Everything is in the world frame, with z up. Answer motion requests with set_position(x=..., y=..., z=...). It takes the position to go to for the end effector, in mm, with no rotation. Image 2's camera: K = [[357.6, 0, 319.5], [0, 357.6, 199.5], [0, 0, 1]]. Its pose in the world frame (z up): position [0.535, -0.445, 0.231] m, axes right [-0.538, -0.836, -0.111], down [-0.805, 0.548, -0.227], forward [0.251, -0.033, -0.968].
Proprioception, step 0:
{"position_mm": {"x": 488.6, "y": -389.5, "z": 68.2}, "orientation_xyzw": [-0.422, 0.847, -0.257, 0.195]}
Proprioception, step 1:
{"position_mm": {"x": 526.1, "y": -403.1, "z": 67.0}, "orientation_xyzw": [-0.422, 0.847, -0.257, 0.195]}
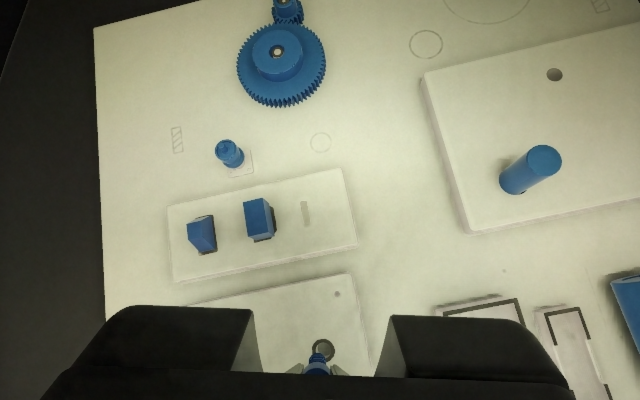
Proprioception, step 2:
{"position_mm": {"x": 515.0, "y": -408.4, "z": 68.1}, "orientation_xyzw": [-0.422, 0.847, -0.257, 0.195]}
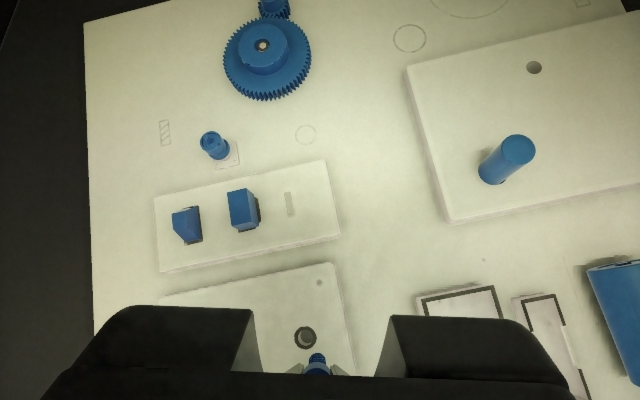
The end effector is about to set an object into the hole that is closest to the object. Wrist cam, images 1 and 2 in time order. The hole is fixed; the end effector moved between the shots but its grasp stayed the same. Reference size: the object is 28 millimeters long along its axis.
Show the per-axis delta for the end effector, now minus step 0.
{"x": 26.4, "y": -18.9, "z": -0.1}
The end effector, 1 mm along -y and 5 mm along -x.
set_position(x=510.0, y=-409.4, z=68.1)
